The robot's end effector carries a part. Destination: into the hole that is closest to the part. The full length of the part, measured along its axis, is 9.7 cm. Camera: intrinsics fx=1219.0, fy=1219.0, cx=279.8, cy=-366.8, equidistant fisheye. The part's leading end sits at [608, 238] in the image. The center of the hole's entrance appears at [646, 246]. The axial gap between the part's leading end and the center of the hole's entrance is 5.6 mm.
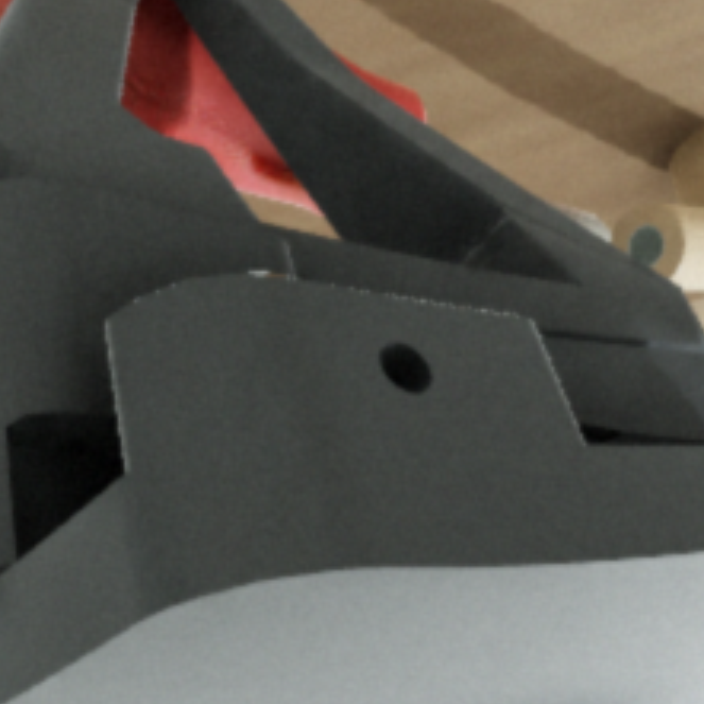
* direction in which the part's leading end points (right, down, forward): [0.86, 0.48, 0.16]
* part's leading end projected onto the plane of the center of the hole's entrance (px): [630, 240]
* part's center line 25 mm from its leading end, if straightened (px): [494, 227]
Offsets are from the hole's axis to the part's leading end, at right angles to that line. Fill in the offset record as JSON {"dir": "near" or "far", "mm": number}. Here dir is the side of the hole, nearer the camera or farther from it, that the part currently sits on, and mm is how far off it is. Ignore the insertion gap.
{"dir": "far", "mm": 3}
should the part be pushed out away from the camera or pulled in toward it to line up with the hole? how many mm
pulled in toward the camera, 3 mm
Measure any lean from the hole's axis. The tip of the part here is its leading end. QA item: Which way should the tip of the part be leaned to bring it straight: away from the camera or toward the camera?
The tip should be leaned 20° away from the camera.
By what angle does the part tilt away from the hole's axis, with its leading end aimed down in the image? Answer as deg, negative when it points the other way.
12
